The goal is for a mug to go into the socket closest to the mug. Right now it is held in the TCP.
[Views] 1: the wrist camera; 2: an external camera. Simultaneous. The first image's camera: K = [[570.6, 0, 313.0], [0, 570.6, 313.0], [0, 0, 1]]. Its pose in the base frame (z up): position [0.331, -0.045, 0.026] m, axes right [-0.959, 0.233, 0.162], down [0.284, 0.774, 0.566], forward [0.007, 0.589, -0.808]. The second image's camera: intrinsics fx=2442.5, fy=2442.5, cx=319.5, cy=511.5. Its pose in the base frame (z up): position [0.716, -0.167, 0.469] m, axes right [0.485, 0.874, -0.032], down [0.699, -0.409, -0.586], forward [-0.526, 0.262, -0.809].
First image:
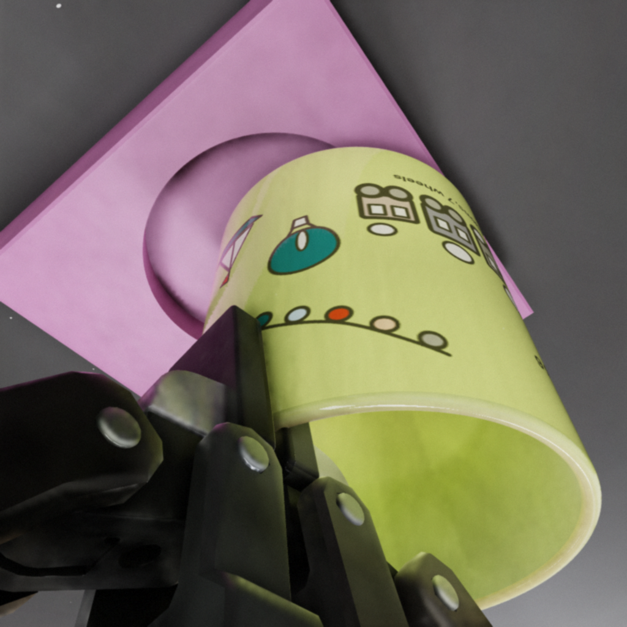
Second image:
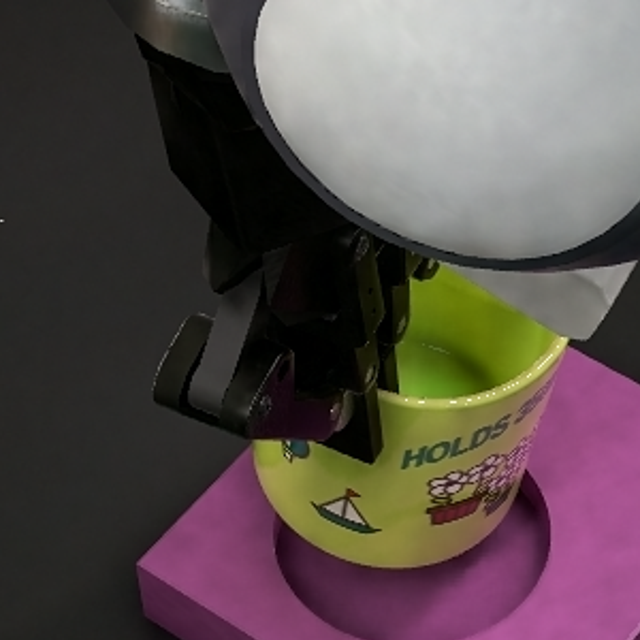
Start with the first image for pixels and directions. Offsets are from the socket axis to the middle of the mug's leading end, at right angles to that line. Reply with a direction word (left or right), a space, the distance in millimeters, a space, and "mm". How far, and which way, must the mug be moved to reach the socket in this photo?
left 23.2 mm
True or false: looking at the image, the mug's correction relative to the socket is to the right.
False
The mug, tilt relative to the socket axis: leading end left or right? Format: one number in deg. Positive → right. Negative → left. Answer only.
9.3
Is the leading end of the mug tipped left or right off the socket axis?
Right
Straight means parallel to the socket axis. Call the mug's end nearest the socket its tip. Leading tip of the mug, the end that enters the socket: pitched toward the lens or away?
Toward the lens
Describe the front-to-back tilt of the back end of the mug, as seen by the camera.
Leaning away from the camera
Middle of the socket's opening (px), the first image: [273, 258]
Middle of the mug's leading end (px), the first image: [349, 265]
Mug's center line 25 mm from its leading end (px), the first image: [354, 314]
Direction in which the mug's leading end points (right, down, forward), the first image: [-0.02, -0.64, 0.77]
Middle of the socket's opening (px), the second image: [412, 529]
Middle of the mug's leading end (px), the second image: [387, 451]
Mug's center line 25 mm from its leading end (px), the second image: [396, 408]
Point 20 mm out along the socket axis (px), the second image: [411, 491]
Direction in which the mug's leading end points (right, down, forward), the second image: [-0.09, 0.49, 0.87]
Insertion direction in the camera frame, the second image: [0.03, 0.59, 0.81]
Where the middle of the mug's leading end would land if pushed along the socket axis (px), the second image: [387, 471]
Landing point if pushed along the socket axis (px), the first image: [342, 251]
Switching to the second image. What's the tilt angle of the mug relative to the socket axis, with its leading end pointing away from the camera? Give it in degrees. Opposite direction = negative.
6.7
